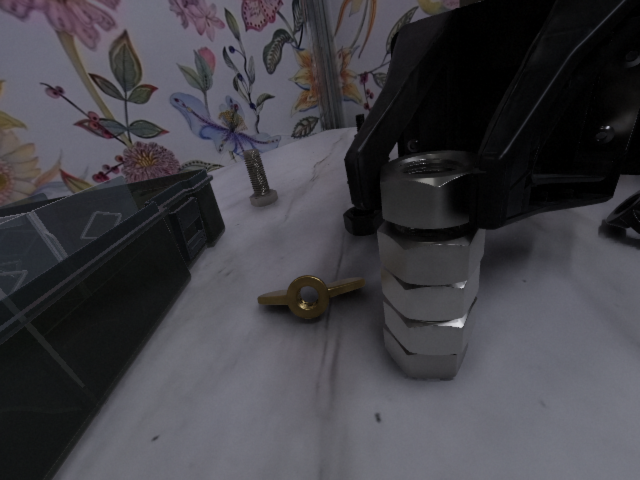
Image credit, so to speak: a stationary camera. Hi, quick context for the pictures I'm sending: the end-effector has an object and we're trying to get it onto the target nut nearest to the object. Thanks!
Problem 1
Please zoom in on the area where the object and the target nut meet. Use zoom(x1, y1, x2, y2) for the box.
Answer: zoom(330, 110, 540, 320)
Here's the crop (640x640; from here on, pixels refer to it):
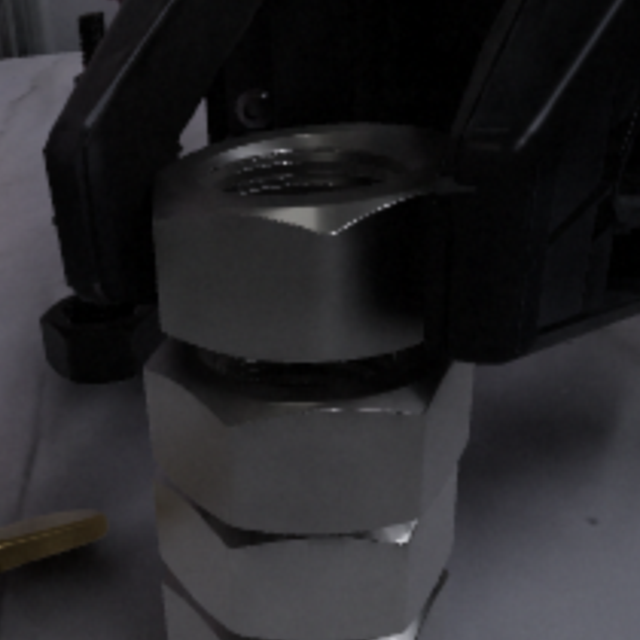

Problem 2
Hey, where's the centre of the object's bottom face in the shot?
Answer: [305, 302]

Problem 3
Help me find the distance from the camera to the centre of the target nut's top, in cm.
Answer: 7.9 cm

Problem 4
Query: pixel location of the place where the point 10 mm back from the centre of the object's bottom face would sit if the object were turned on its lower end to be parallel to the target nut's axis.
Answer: [303, 186]

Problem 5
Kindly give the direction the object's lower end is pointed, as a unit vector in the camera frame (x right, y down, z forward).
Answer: [0.17, 0.87, 0.46]

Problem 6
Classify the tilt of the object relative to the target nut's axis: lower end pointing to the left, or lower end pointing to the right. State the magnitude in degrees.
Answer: Left, 1 deg

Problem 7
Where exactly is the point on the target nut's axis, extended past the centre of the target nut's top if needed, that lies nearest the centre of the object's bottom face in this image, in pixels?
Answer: [301, 310]

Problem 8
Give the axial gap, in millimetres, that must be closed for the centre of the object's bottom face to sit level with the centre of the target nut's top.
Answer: 3 mm

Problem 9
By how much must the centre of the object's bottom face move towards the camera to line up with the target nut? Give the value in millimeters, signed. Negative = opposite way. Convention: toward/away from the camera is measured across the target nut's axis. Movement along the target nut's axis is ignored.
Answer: 2

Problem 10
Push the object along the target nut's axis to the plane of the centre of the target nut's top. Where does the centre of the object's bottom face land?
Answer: [305, 331]

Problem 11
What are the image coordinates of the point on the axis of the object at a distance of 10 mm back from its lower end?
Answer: [306, 186]

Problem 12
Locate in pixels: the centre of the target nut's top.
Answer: [301, 339]
